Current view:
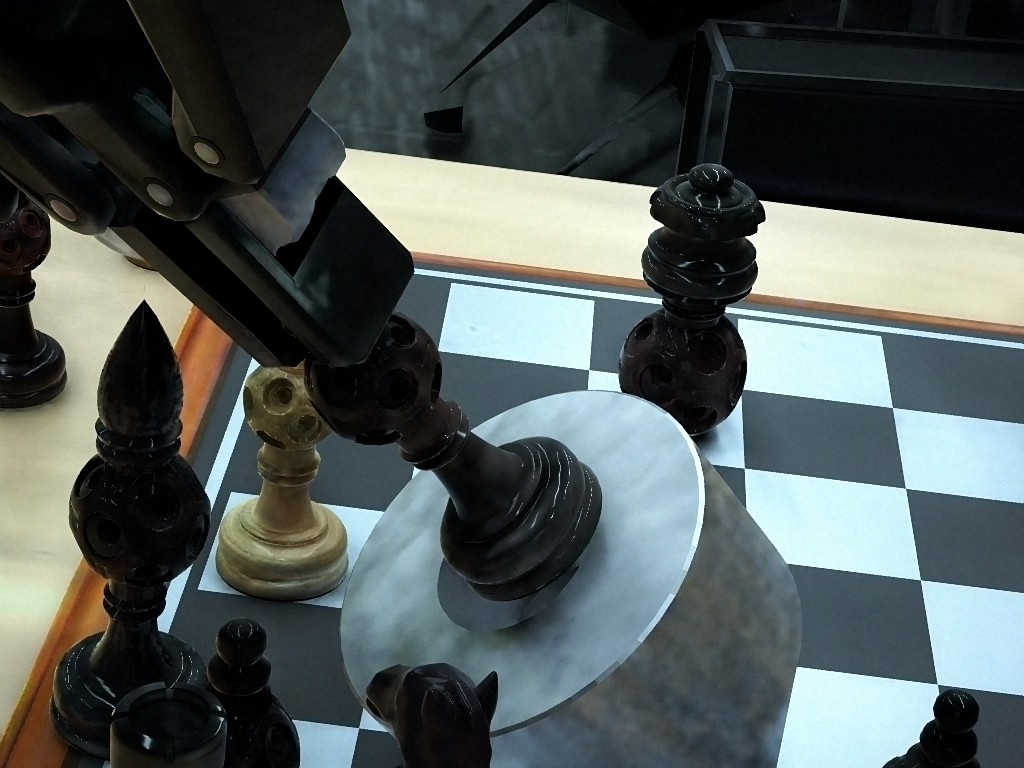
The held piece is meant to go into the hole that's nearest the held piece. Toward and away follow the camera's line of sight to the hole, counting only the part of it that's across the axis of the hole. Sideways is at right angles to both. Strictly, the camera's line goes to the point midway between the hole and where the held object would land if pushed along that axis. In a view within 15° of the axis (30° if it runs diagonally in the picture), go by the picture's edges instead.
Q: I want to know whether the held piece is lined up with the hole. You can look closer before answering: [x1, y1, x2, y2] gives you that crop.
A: [340, 270, 790, 720]
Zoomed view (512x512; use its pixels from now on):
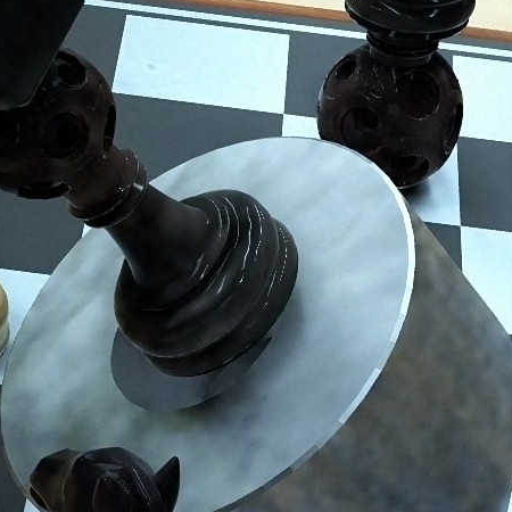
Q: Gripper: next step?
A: Swing the held piece's tail end 3 degrees right and 5 degrees closer to the camera, pivoting on its leading end. Shift the held piece 5 mm left and 6 mm farther from the camera. Then slide it straight in.
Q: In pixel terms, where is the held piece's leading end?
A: (222, 299)
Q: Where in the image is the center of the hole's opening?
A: (197, 325)
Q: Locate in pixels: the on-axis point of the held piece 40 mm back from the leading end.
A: (58, 138)
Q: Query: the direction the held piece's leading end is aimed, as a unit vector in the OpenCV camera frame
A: [0.59, 0.61, 0.54]
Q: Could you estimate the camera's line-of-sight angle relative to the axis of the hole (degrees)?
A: 49 degrees
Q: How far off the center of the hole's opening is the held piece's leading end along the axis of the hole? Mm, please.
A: 5 mm
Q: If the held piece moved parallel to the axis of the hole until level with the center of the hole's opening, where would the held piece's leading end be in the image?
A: (240, 319)
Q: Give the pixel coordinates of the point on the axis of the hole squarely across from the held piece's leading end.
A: (179, 305)
